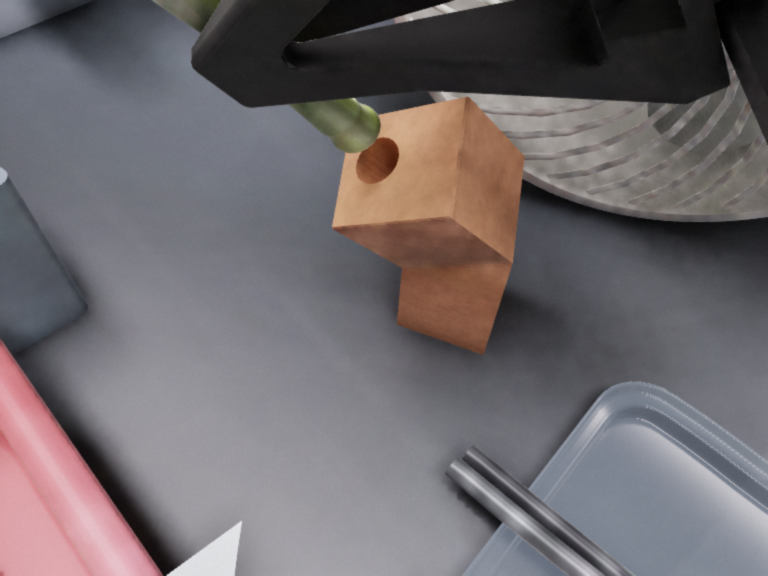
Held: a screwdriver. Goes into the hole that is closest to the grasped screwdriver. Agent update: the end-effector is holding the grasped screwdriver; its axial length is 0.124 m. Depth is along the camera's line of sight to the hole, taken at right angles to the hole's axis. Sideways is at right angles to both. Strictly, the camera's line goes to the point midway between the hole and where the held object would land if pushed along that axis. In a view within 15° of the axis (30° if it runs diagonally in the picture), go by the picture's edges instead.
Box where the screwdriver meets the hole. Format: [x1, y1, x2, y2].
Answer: [300, 70, 450, 220]
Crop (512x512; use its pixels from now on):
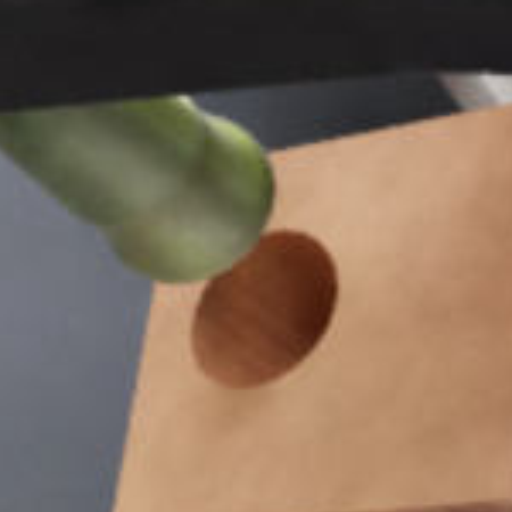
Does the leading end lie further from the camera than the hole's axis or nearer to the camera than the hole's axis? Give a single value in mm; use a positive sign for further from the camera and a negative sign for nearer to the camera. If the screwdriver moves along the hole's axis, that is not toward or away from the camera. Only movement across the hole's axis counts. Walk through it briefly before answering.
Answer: Leading end at (212, 217), hole at (263, 311)
Gap along the axis ≈ 11.5 mm
Pushed straight in, it lands at (315, 297)
Its miss has a component of 34.1 px nearer to the camera
Scale that way ≈ 10.74 px/mm
Offset = 34.1 / 10.74 = 3.2 mm
=> -3.2
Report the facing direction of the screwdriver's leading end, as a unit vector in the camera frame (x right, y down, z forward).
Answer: [0.54, 0.28, 0.80]
